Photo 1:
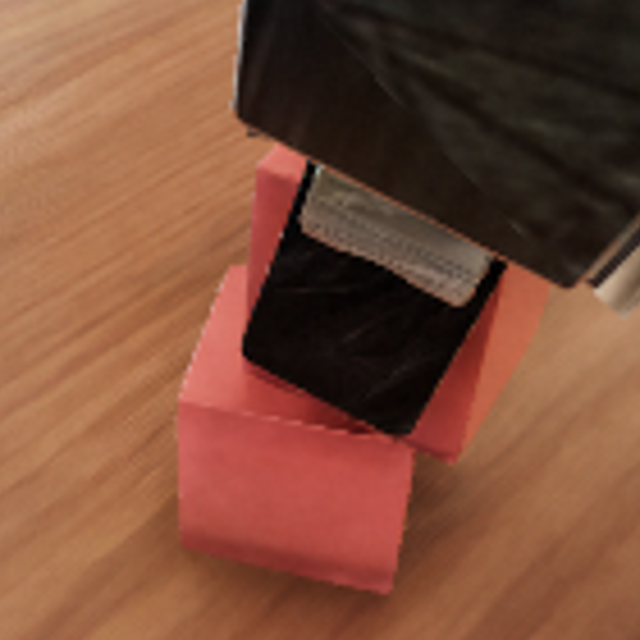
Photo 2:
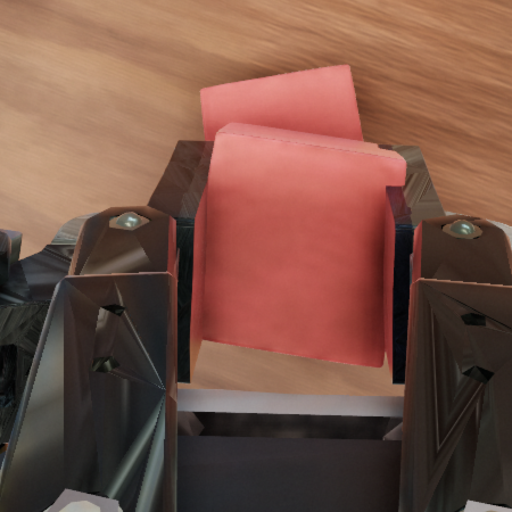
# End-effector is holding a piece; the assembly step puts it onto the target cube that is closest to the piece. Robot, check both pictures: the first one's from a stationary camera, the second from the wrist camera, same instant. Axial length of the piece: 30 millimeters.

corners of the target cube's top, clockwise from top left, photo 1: (229, 260), (441, 296), (419, 446), (174, 398)
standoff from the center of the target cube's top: 0.7 mm
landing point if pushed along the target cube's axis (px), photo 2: (297, 215)
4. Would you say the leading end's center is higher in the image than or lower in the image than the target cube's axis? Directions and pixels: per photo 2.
lower
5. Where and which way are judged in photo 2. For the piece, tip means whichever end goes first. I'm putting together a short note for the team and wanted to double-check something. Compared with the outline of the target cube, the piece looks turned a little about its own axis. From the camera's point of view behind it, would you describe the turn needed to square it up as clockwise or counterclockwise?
Counterclockwise
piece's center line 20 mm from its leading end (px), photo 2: (297, 237)
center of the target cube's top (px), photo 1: (315, 344)
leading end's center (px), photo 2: (297, 216)
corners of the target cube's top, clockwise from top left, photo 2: (197, 87), (350, 62), (379, 232), (218, 260)
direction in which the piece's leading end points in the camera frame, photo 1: [-0.05, 0.77, 0.64]
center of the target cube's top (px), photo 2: (286, 158)
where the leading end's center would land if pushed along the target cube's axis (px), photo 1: (392, 355)
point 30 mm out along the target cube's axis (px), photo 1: (337, 143)
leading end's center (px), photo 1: (392, 351)
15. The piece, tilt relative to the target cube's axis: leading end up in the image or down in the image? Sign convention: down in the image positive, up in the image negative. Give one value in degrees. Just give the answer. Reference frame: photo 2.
-2
